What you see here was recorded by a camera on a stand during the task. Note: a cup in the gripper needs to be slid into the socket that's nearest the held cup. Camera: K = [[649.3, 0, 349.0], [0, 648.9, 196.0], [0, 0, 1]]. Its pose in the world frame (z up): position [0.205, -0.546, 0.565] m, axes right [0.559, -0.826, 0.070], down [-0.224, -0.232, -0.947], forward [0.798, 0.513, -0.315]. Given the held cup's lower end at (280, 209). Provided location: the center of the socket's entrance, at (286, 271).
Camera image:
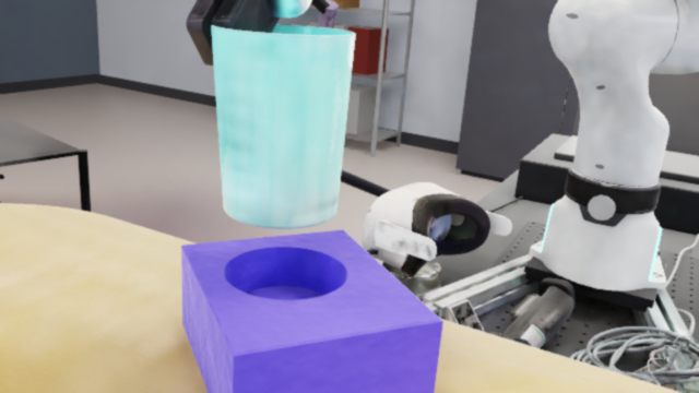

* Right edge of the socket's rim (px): (347, 272)
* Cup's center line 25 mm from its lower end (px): (283, 144)
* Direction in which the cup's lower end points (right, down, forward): [-0.07, 0.95, 0.32]
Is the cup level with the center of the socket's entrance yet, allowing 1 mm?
No
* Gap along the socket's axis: 24 mm
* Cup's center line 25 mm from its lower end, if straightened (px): (283, 144)
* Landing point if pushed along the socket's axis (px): (278, 268)
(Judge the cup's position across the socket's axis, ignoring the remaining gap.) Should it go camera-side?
Yes.
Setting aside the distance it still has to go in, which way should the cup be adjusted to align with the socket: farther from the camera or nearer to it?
Nearer
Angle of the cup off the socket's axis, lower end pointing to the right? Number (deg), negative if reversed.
0
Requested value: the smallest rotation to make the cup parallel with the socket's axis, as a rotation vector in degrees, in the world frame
[0, 0, 0]
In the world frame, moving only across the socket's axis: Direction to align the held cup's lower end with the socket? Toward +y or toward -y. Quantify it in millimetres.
4 mm -y
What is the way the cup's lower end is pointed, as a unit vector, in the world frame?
[0.00, 0.00, -1.00]
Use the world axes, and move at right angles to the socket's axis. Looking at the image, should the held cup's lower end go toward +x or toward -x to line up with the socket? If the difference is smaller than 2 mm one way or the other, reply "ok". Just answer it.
ok
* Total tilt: 0 degrees
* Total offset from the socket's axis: 4 mm
